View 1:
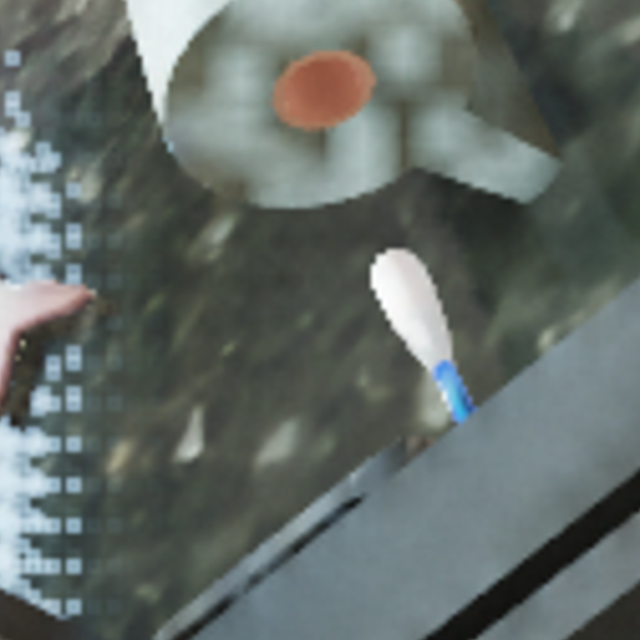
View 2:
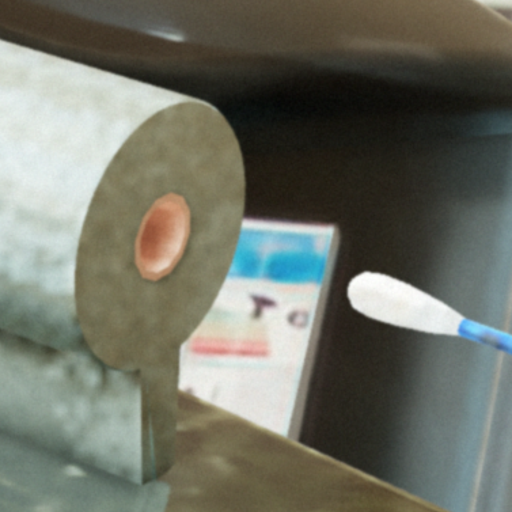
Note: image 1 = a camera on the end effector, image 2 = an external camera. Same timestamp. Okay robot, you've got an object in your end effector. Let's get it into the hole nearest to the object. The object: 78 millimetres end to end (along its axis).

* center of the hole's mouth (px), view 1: [323, 90]
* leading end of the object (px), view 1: [388, 257]
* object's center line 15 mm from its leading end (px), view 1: [437, 357]
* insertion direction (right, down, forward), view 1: [-0.32, -0.65, 0.69]
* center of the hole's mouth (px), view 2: [162, 236]
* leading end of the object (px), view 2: [350, 286]
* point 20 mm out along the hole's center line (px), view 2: [283, 277]
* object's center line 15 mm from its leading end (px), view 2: [451, 323]
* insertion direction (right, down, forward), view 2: [-0.79, -0.25, 0.55]
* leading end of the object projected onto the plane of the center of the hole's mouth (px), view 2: [168, 225]
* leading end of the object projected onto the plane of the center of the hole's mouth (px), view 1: [322, 79]
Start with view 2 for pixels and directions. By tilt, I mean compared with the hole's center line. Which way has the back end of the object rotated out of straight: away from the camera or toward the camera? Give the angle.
Away from the camera, 4.0°
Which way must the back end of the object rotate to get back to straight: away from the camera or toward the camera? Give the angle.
Toward the camera, 4.0°
